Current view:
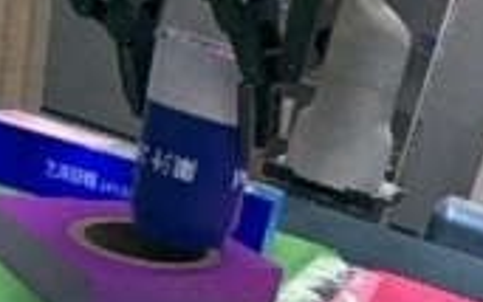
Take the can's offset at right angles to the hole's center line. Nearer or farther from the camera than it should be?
farther
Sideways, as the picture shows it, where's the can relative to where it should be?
Too far right
